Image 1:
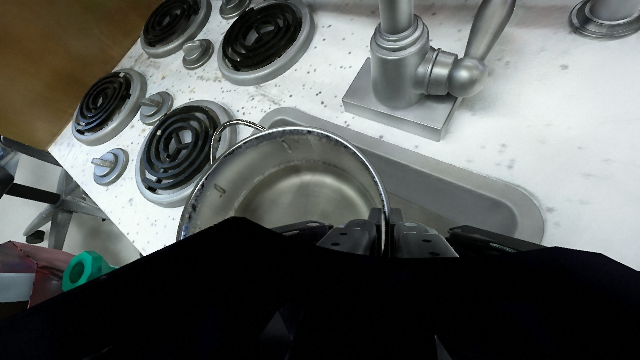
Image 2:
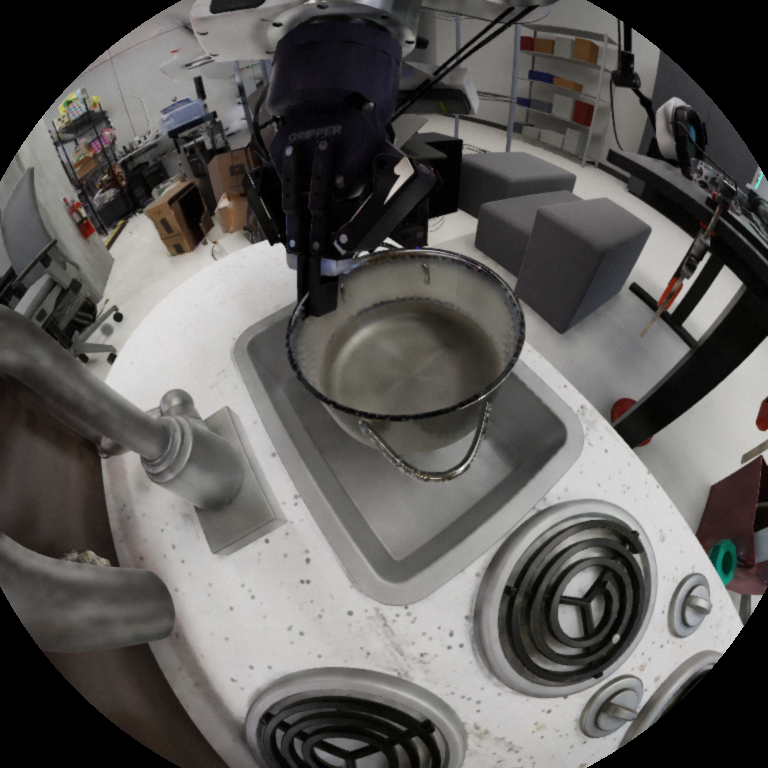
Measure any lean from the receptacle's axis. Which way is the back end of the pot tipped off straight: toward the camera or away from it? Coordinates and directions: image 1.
The back end is tipped toward the camera.
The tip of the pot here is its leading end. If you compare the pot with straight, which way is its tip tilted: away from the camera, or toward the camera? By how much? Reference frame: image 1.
Away from the camera, 4 degrees
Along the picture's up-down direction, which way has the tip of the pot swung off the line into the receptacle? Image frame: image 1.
Downward
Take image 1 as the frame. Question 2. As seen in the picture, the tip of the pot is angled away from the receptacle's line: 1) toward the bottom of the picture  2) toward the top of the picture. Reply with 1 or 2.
1
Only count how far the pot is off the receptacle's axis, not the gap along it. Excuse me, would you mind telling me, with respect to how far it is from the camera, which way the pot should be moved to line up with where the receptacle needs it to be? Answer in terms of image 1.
Nearer the camera
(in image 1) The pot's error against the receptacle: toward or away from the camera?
Away
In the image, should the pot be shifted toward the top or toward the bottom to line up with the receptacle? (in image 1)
Toward the top
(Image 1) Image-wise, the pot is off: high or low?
Low
